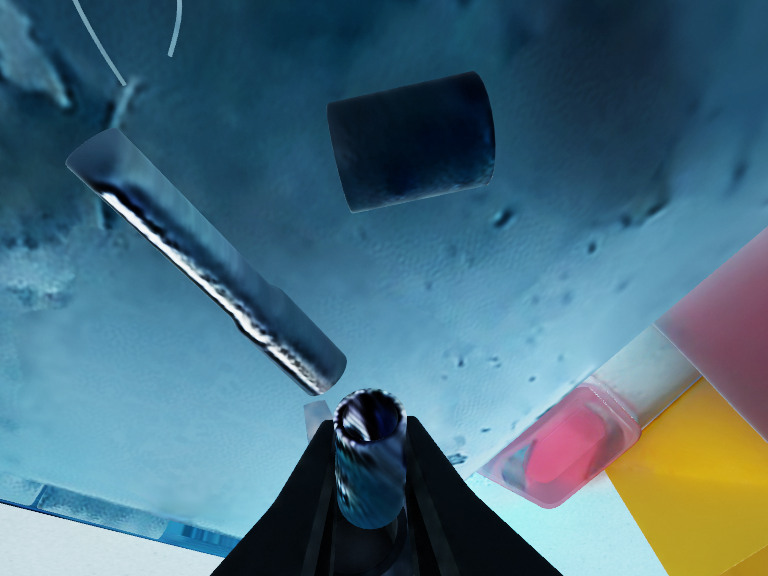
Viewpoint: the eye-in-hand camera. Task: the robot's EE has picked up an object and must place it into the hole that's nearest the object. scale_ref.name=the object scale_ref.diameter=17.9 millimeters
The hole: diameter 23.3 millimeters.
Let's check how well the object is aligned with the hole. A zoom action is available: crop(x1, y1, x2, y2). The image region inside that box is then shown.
crop(240, 306, 510, 576)
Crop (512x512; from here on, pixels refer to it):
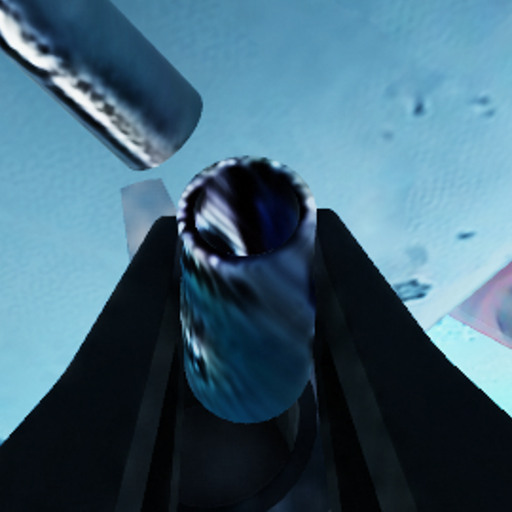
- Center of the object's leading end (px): [248, 357]
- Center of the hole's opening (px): [213, 412]
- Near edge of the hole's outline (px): [214, 507]
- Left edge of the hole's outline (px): [126, 418]
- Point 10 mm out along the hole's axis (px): [210, 367]
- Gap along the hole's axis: 3 mm
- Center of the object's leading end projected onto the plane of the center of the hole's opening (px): [248, 369]
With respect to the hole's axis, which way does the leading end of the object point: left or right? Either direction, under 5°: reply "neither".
neither
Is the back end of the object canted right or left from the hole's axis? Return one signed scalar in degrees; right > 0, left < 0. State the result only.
0
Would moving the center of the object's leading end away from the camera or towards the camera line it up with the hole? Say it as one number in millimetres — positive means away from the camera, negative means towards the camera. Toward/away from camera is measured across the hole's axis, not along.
-6
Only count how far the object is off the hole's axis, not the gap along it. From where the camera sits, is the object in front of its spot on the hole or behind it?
behind
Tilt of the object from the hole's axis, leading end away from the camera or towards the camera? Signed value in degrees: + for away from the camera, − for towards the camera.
4
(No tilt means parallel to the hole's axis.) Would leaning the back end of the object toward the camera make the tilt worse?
Yes
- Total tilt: 4°
